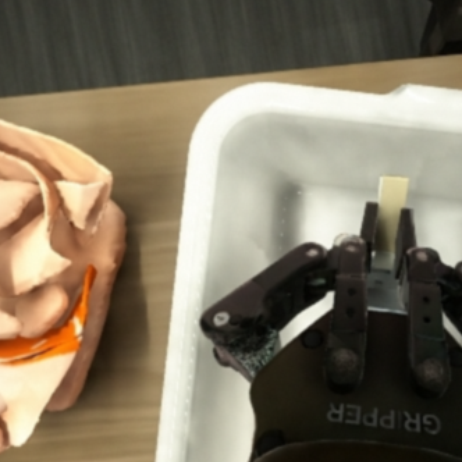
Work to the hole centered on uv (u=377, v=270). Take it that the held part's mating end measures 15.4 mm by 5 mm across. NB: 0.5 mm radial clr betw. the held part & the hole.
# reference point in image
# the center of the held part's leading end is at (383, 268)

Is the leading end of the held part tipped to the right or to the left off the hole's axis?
right
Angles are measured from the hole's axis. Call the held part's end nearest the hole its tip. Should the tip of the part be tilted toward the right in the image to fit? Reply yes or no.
no
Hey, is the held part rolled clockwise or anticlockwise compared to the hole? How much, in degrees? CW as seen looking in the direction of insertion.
clockwise, 4°
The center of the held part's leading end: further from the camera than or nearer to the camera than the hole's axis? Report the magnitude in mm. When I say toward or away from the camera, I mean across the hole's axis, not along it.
nearer, 4.0 mm
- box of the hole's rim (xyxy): [364, 267, 390, 273]
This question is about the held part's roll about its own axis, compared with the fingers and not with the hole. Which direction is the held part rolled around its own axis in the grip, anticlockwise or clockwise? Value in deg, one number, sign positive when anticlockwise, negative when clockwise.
-1
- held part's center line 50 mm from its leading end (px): (393, 187)
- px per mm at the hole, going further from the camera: 0.7
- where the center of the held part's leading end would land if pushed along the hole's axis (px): (382, 274)
